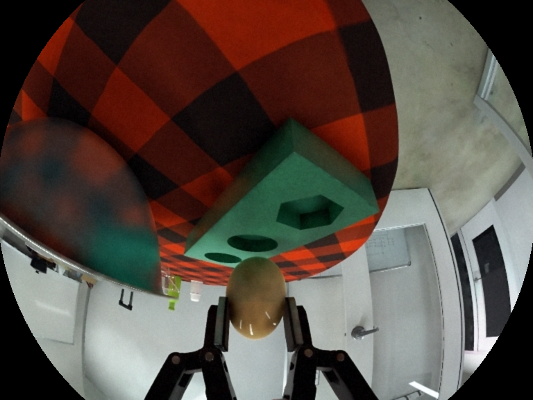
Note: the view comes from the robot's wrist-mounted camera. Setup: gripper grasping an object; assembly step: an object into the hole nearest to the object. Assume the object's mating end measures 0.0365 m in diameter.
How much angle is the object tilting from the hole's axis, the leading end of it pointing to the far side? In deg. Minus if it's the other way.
-12
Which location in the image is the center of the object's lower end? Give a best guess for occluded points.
(258, 256)
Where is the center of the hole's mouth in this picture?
(252, 244)
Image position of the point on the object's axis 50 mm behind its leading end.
(254, 320)
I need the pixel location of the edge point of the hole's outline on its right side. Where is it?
(277, 245)
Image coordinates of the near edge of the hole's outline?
(252, 234)
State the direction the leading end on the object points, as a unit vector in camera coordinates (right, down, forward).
[0.06, -0.93, 0.36]
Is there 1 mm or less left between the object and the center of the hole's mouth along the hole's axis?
no
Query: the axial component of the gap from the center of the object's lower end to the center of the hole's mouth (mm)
9.6 mm
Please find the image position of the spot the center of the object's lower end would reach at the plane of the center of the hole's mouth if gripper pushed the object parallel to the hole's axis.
(259, 244)
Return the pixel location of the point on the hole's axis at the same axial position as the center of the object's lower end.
(251, 256)
